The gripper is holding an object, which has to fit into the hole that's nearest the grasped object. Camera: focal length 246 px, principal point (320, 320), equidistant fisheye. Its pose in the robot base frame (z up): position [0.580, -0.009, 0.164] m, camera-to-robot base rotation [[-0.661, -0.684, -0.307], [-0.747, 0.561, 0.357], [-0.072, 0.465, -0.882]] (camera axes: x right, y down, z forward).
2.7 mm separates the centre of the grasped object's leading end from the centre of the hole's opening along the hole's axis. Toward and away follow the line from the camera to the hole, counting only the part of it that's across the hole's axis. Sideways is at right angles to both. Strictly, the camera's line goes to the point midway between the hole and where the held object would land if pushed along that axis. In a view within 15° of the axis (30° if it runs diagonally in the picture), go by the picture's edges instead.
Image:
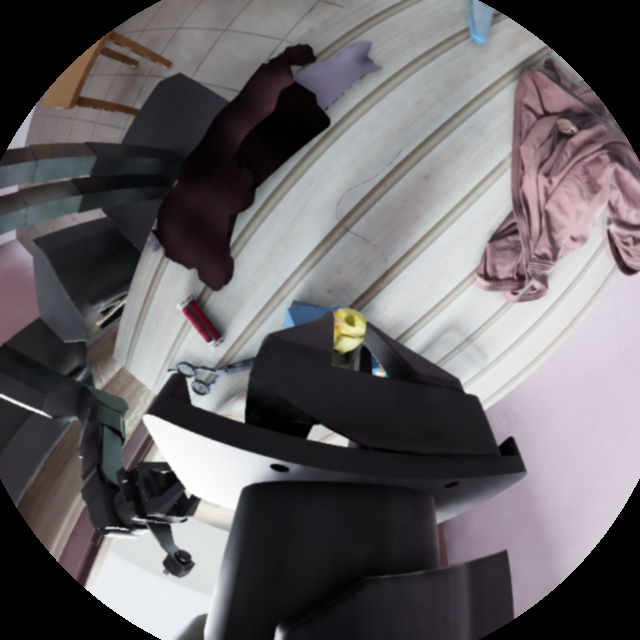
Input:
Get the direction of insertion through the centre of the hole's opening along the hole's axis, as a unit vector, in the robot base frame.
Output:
[-0.48, 0.85, -0.23]

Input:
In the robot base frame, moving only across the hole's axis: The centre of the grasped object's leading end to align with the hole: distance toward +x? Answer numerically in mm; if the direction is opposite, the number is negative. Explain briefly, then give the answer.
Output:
Move to the right ≈ -0.6 mm, along [-0.87, -0.42, 0.26]
Move further from the camera ≈ 0.3 mm, along [-0.12, -0.32, -0.94]
x: -0.6 × -0.87 + 0.3 × -0.12 = 0.5 mm
=> 0.5

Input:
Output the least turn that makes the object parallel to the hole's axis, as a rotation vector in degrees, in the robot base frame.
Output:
[3, 2, 0]

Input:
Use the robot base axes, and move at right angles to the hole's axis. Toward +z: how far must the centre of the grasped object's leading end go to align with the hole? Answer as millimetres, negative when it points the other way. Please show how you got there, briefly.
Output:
Move to the right ≈ -0.6 mm, along [-0.87, -0.42, 0.26]
Move further from the camera ≈ 0.3 mm, along [-0.12, -0.32, -0.94]
z: -0.6 × 0.26 + 0.3 × -0.94 = -0.4 mm
=> -0.4

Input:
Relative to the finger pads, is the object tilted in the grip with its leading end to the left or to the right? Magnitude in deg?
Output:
5° left
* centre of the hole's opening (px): (335, 347)
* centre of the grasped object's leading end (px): (337, 345)
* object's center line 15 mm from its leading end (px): (346, 330)
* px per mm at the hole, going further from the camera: 1.1
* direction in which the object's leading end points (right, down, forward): [-0.29, 0.66, 0.70]
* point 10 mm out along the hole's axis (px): (341, 337)
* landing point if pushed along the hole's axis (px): (336, 348)
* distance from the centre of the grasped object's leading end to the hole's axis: 0.7 mm
